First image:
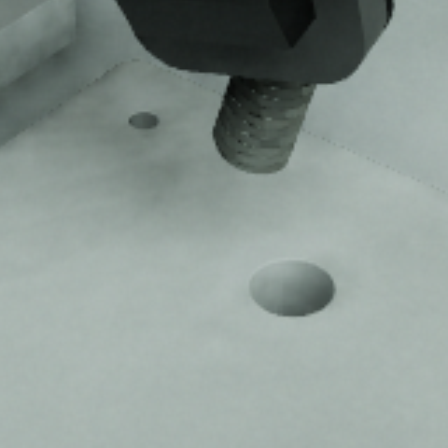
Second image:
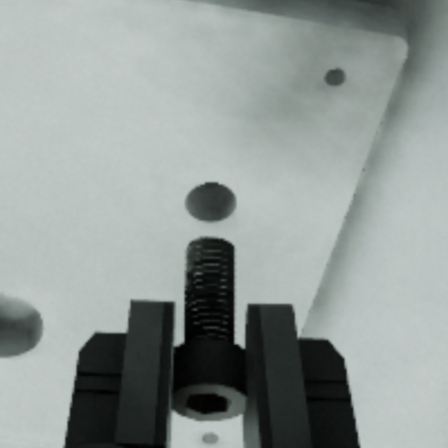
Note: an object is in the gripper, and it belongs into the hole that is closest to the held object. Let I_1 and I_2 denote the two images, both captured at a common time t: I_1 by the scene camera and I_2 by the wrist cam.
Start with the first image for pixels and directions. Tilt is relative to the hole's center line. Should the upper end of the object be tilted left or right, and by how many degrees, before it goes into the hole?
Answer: Left, 12.9 degrees

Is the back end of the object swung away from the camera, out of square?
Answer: No

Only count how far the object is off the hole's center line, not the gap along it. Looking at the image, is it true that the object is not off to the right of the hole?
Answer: Yes

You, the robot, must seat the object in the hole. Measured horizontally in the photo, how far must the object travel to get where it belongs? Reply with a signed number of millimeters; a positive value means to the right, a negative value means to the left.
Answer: +4.6 mm

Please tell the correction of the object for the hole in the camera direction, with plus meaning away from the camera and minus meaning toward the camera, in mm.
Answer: -1.4 mm
